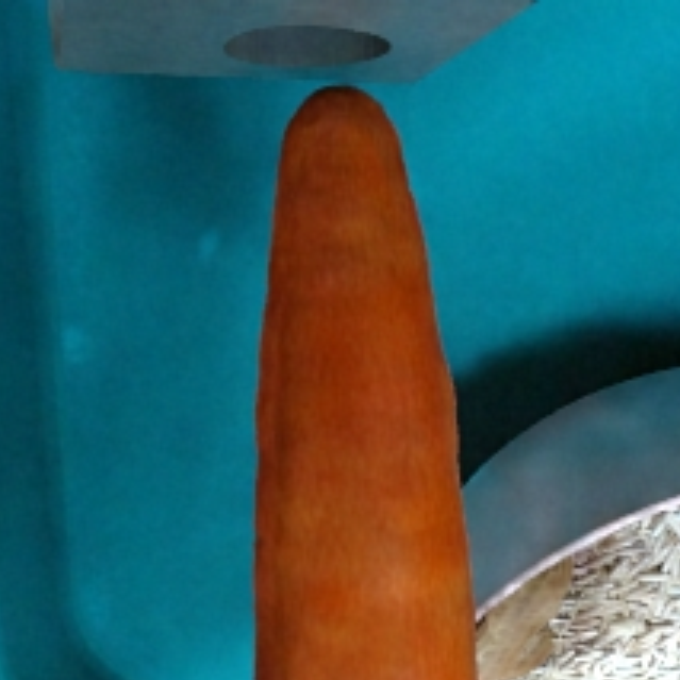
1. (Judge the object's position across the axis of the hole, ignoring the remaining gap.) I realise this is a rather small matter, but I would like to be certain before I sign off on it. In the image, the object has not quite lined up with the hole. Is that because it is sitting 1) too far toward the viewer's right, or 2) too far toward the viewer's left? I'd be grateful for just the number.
1

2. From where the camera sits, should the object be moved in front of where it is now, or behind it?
in front

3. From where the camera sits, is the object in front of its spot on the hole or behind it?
behind
